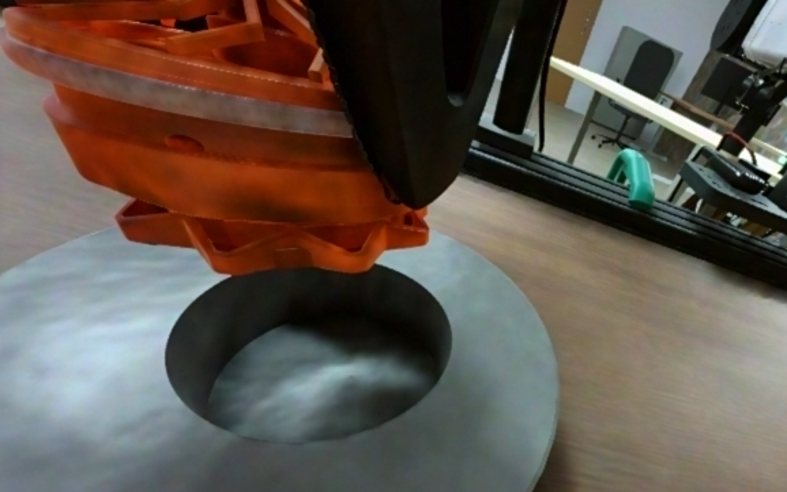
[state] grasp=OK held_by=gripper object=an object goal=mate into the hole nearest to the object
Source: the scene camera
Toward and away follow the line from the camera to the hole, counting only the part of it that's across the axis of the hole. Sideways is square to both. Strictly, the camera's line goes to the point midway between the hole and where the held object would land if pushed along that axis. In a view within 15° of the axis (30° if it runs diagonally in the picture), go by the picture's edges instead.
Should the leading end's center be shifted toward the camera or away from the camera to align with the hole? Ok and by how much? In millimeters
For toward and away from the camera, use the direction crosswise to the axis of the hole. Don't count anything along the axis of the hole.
toward, 13.0 mm
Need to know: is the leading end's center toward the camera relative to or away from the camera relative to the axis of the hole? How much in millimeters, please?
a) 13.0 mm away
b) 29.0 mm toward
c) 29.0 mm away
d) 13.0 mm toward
a
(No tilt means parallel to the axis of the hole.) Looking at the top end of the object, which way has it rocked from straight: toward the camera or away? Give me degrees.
Away from the camera, 9°
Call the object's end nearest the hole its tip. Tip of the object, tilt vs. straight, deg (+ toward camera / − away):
9°
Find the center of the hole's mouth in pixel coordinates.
(333, 327)
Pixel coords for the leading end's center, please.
(306, 215)
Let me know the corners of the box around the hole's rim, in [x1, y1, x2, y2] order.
[165, 256, 452, 442]
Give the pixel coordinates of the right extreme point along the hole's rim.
(447, 317)
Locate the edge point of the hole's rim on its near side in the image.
(348, 435)
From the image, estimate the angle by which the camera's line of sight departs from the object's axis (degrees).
68°
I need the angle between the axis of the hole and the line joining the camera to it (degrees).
43°
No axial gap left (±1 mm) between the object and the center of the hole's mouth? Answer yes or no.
no
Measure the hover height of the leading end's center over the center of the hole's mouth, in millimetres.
19.7 mm
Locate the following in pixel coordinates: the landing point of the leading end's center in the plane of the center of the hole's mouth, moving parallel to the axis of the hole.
(316, 289)
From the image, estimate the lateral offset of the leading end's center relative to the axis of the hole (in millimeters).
13.3 mm
